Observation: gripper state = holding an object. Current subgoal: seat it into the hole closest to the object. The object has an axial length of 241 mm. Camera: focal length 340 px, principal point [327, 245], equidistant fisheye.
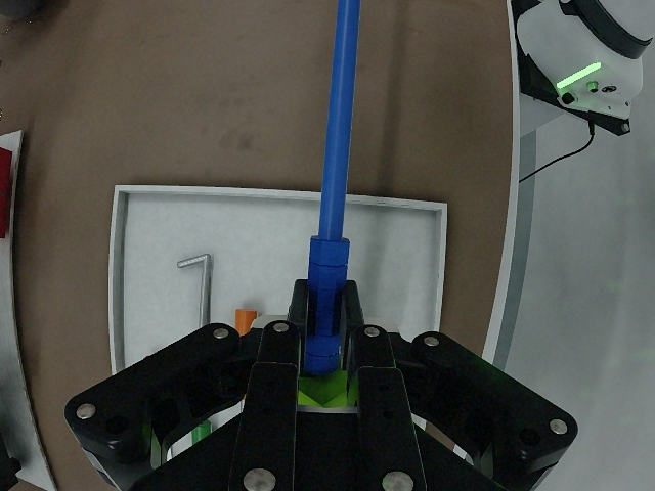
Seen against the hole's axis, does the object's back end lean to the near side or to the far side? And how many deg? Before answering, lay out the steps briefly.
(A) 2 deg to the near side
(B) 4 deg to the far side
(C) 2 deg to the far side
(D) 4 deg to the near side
If it were straight, the object would be seen about 56° from end-on
It's seen about 60° from end-on
Its back end leans 60 - 56 = 4° to the far side, so its leading end points to the near side
So: B
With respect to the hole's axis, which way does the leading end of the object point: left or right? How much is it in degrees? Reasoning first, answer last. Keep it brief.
Leading end at [319, 366]
50 mm back along its center line: [328, 261]
If it were straight, that would be at [325, 263]
The difference has a component of 2.3 px right
At about 2.43 px/mm, that's 2.3 / 2.43 = 0.9 mm
Its back end leans asin(0.9 / 50) = 1° that way, so its leading end points left
So: Left, 1 deg
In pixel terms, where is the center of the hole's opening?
[306, 366]
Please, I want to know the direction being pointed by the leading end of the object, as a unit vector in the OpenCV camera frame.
[-0.08, 0.98, 0.17]
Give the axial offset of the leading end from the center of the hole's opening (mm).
1.3 mm
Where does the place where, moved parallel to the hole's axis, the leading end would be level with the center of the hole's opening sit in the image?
[319, 368]
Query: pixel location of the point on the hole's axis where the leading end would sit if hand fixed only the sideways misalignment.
[306, 363]
